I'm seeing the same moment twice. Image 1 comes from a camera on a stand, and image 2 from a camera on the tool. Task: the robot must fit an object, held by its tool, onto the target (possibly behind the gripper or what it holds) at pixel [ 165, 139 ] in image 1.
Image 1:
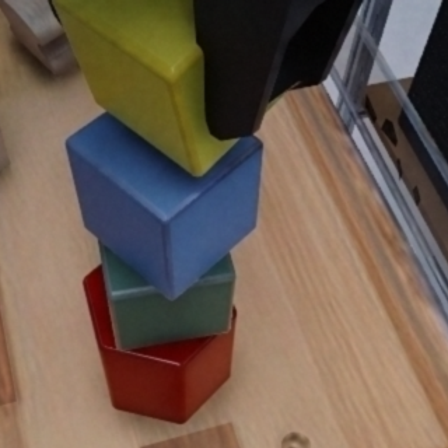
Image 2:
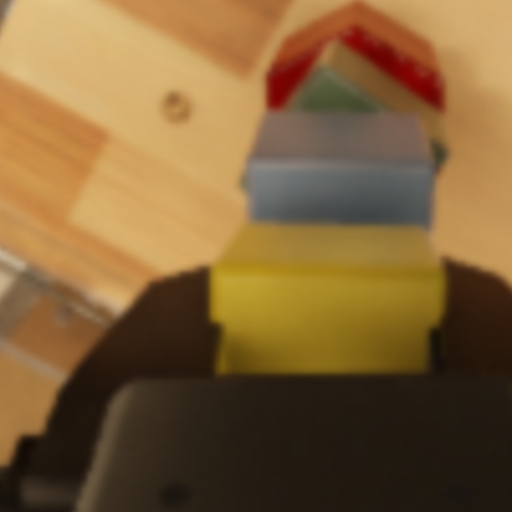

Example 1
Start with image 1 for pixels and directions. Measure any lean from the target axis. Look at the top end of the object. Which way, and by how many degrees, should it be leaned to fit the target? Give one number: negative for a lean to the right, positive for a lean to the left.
-10°
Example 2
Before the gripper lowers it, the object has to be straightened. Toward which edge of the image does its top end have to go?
Right
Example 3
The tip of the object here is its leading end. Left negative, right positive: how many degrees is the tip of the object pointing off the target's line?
10°
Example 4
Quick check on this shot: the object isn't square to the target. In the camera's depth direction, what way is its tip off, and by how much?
Away from the camera, 7°
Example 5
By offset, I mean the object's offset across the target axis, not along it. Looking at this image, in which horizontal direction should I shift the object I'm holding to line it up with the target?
To the left.
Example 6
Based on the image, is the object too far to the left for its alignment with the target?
No
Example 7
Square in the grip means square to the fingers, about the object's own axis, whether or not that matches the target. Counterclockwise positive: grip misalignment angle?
-2°
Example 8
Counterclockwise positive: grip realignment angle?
+2°
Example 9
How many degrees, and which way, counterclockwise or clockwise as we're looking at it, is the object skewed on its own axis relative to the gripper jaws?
2 degrees clockwise
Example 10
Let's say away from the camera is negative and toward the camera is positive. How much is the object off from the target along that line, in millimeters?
-5.5 mm
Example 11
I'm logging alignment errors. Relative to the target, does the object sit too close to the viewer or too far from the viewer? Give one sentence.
It sits too far from the viewer.
